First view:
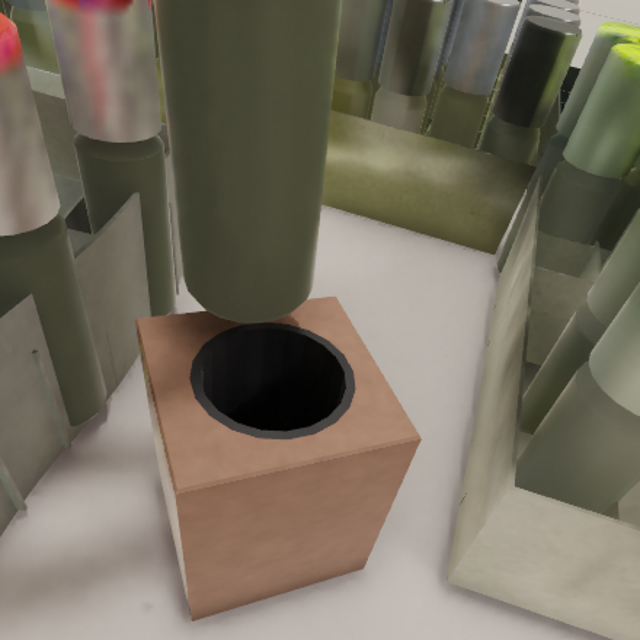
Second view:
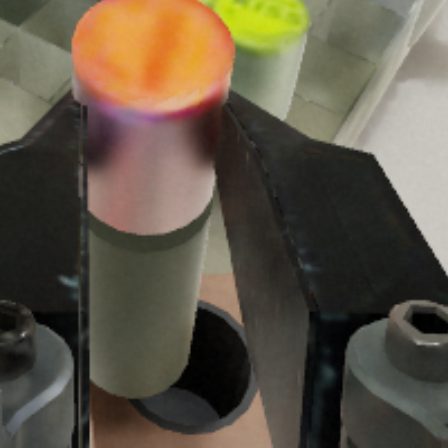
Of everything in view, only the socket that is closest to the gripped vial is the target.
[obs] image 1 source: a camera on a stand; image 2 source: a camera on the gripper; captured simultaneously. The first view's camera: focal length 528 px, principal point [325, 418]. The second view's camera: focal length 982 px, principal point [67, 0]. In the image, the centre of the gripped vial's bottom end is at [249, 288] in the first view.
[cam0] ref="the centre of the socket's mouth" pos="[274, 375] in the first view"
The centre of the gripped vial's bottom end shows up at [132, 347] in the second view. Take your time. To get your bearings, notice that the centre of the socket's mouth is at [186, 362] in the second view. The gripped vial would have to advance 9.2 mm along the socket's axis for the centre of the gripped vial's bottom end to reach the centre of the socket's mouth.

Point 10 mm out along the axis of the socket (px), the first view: [279, 326]
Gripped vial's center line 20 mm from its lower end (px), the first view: [249, 159]
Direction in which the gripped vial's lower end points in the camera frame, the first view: [-0.10, 0.66, 0.74]
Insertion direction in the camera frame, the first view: [-0.14, 0.65, 0.75]
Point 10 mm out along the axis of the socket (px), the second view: [192, 334]
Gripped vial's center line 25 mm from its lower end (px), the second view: [137, 272]
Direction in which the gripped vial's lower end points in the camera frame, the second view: [0.01, 0.72, 0.69]
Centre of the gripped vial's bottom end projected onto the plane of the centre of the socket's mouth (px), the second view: [129, 373]
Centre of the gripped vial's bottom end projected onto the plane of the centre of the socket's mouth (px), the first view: [248, 333]
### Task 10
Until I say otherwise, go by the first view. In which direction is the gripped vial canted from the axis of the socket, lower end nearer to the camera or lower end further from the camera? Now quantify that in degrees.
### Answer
Nearer, 1 degree
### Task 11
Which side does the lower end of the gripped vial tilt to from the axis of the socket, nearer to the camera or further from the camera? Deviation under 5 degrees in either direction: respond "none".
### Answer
none
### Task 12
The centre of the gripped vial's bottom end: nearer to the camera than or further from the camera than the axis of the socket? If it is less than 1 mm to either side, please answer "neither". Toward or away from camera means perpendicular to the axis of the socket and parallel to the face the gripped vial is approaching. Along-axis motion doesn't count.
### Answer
Further
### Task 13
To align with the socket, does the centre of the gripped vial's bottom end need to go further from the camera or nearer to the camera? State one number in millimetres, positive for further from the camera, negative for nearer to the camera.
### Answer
-9.7
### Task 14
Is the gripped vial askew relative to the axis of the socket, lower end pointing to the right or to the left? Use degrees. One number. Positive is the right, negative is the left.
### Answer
2
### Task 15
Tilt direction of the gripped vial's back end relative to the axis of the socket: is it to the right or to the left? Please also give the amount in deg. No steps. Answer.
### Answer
Left, 2 degrees
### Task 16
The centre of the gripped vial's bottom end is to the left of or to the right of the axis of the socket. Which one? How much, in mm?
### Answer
Left, 4.9 mm
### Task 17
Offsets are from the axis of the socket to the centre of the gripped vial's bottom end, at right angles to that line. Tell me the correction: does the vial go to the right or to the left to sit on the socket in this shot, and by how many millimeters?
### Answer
To the right, 4.9 millimeters
